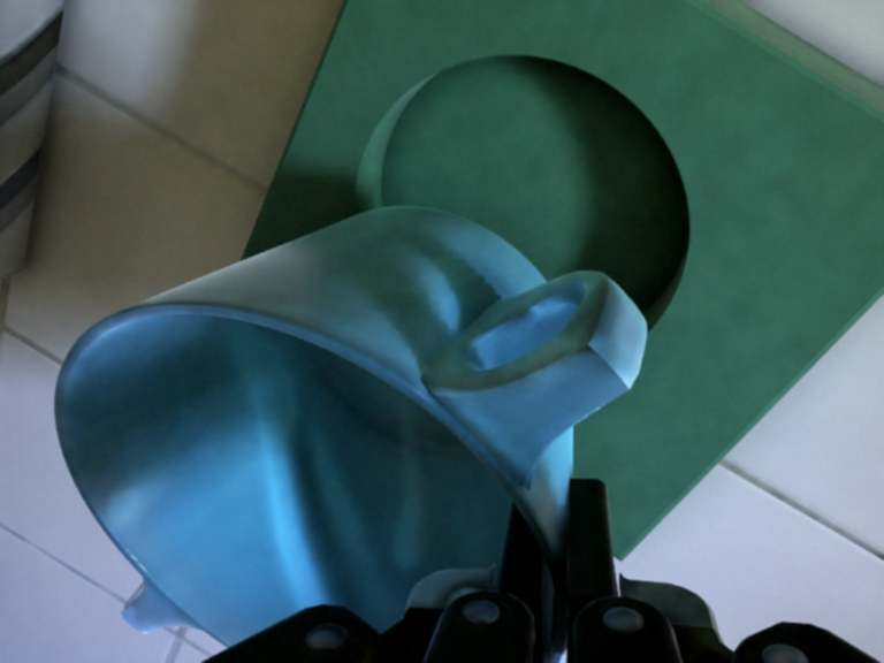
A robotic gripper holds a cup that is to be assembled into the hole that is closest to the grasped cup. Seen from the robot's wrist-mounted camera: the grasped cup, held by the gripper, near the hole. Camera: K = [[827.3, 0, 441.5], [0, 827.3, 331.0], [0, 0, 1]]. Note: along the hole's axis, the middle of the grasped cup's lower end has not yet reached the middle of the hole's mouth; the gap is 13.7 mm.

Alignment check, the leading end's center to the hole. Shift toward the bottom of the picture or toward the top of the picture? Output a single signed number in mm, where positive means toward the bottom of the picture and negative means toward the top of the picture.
-21.4

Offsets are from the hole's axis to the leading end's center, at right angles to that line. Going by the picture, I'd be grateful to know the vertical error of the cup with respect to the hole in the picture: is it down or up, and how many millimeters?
Down, 21.4 mm

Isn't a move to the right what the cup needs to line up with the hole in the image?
Yes

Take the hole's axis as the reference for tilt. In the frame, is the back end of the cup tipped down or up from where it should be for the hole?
down

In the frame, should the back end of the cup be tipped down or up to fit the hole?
up
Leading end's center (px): (434, 331)
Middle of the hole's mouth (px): (511, 231)
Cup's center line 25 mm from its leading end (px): (389, 399)
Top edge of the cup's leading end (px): (424, 202)
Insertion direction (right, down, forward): [0.31, -0.45, 0.84]
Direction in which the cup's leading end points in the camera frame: [0.37, -0.56, 0.74]
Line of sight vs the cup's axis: 42 degrees
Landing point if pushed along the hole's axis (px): (452, 306)
